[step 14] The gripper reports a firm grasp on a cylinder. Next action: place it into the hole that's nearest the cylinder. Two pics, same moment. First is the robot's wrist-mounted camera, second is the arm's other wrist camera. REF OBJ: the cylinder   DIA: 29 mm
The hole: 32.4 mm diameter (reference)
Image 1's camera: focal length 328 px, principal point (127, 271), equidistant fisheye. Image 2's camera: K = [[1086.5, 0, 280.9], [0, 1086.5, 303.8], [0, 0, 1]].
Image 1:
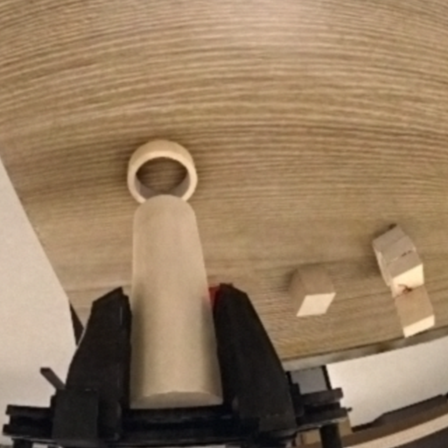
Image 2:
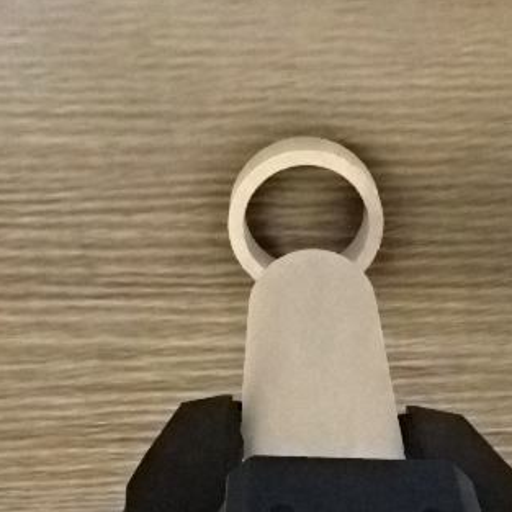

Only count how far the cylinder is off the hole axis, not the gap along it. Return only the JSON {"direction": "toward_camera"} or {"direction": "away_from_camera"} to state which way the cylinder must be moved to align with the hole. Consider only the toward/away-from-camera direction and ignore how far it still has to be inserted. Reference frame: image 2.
{"direction": "toward_camera"}
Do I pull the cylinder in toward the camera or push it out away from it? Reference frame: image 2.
Pull it in toward the camera, 5 mm.
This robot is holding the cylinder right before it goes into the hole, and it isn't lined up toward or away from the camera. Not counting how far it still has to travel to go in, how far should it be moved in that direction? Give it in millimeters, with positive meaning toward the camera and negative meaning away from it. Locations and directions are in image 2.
+5 mm
